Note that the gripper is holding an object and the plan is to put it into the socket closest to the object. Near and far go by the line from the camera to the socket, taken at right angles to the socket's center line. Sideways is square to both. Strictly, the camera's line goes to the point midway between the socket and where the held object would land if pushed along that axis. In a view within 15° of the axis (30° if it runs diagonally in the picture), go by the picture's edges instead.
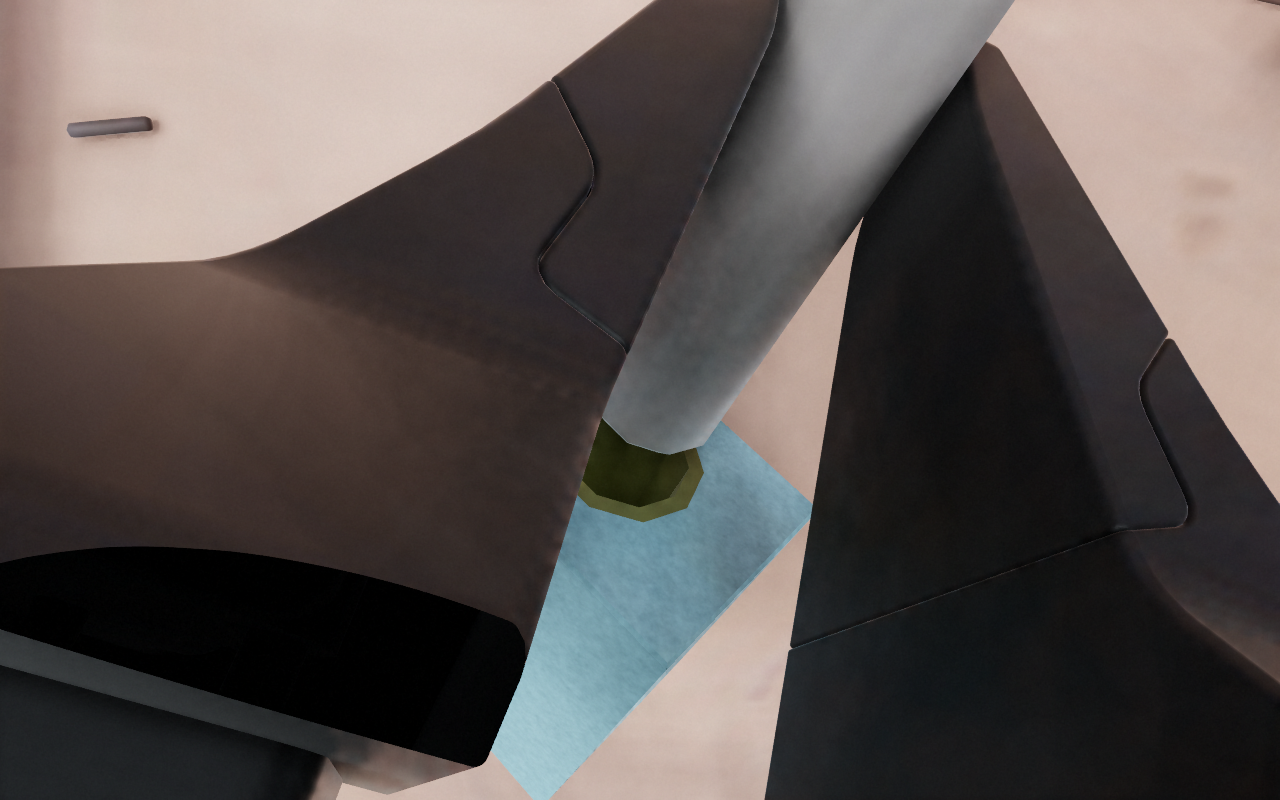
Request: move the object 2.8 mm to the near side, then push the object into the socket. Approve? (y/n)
Yes. It's already straight, so go ahead.
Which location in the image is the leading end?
(646, 411)
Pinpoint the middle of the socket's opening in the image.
(624, 448)
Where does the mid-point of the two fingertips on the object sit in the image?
(825, 32)
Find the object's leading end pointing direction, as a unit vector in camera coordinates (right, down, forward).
[-0.36, 0.62, 0.70]
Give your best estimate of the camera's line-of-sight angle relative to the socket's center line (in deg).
43
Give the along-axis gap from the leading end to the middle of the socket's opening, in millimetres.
5.0
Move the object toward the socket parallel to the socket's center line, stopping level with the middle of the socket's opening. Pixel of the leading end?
(632, 435)
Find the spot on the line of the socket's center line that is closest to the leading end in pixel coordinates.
(638, 424)
